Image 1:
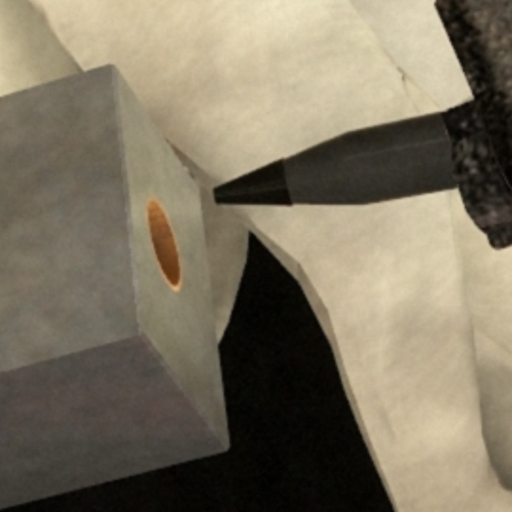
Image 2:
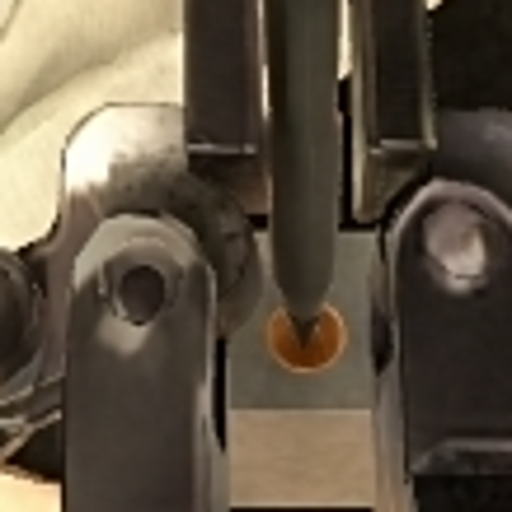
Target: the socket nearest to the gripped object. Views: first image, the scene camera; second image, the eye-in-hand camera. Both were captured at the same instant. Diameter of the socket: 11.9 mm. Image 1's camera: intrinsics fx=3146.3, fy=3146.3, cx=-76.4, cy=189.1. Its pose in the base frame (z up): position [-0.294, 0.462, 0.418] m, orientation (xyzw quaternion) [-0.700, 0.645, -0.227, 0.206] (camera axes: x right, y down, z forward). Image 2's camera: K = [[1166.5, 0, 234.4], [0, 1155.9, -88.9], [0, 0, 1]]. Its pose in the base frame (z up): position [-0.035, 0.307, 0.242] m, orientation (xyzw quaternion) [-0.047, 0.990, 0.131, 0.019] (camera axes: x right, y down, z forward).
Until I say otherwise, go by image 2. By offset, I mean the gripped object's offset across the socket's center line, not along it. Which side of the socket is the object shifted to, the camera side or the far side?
The camera side, 6.7 mm.

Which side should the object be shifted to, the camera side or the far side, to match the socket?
The far side, 6.7 mm.

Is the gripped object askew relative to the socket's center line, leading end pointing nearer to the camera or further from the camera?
Nearer

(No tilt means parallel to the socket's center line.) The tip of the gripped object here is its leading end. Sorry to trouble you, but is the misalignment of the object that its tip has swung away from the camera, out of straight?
No

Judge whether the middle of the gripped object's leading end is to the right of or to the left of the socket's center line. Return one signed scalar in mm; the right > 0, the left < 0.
-0.3
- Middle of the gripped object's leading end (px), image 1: [214, 196]
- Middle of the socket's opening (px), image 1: [164, 243]
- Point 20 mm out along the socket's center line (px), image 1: [304, 204]
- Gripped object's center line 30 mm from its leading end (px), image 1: [438, 151]
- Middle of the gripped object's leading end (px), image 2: [303, 343]
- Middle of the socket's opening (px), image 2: [305, 334]
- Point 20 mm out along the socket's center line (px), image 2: [306, 272]
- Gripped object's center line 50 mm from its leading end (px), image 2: [302, 117]
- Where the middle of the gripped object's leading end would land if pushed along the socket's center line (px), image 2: [303, 372]
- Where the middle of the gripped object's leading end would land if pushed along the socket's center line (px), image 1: [146, 215]
